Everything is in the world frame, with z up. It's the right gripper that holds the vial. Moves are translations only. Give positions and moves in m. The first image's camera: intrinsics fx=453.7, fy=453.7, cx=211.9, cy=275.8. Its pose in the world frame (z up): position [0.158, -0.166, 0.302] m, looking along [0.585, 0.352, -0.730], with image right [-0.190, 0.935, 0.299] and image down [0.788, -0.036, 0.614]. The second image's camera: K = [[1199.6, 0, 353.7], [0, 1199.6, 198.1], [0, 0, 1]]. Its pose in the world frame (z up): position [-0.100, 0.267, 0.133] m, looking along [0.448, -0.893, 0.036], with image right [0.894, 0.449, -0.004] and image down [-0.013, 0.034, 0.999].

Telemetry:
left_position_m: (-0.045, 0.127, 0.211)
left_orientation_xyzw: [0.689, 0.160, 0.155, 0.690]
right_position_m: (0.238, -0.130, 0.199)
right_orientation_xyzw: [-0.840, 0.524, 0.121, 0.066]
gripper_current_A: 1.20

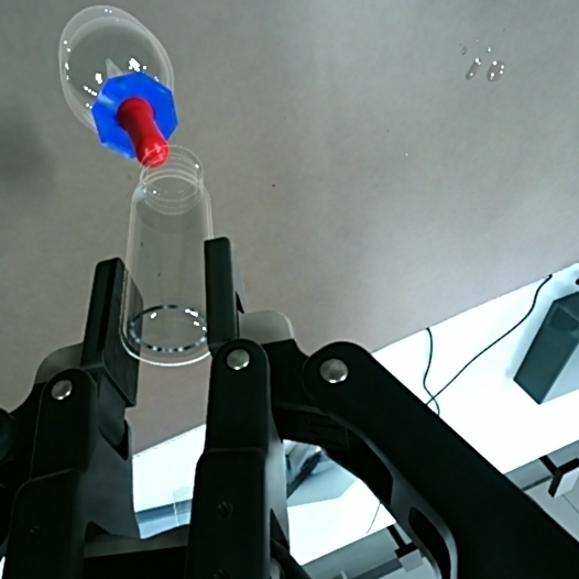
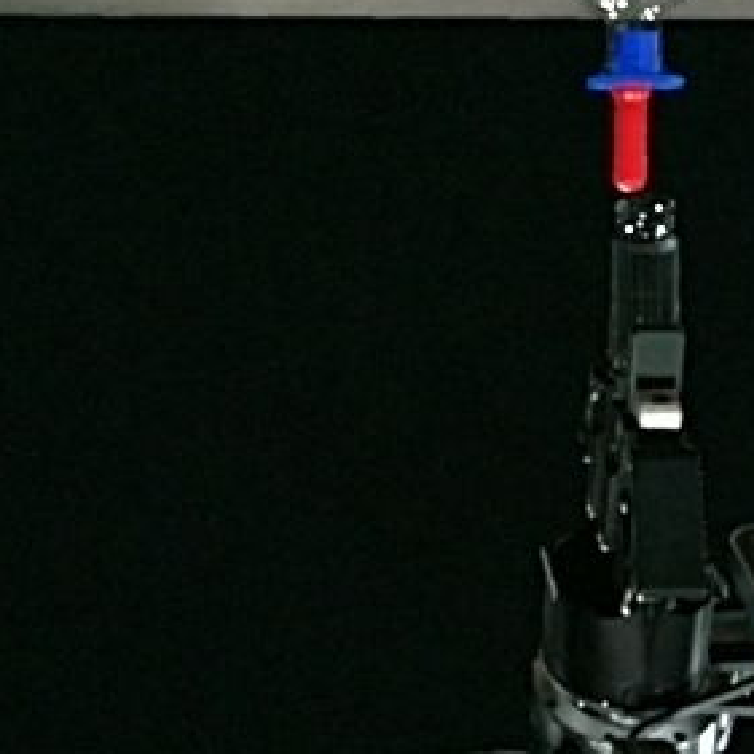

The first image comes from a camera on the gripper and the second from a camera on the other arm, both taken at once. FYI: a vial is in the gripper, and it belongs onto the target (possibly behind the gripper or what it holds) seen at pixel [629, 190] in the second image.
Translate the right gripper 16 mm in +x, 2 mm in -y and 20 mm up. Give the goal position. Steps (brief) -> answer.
Now at (0.238, -0.130, 0.199)
Move by (0.016, -0.002, 0.020)
x: 0.238 + 0.016 = 0.254
y: -0.130 - 0.002 = -0.132
z: 0.199 + 0.020 = 0.219
So: (0.254, -0.132, 0.219)

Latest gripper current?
1.20 A
